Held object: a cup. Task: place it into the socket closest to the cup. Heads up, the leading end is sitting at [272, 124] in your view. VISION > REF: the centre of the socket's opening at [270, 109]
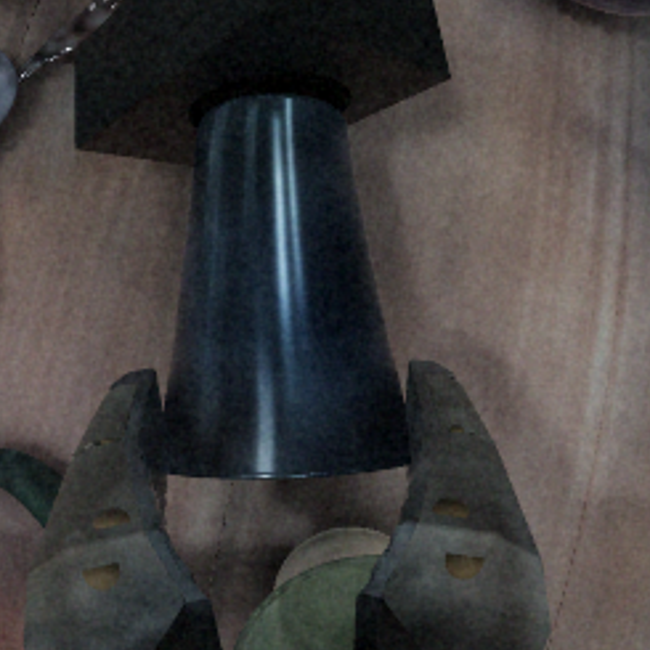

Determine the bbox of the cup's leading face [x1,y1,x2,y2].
[200, 90, 344, 152]
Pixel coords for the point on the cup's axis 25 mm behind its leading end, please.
[274, 197]
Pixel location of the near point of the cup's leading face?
[268, 90]
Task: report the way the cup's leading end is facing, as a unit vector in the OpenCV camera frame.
[-0.05, -0.95, 0.32]
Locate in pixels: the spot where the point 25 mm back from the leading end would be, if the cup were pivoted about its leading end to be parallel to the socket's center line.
[281, 198]
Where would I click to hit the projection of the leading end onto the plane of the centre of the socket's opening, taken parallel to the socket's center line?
[270, 109]
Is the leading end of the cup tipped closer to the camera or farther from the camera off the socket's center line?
farther
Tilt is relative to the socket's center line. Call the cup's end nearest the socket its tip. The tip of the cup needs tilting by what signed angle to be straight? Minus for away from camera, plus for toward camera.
+3.8°
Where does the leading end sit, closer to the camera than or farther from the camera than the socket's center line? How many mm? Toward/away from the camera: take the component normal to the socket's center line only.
Unclear from this view: probably between 9 mm closer and 1 mm farther. A closer look or another angle would help.
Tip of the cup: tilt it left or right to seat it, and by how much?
Left by 4.9°
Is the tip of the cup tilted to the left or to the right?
The tip is tilted to the right.
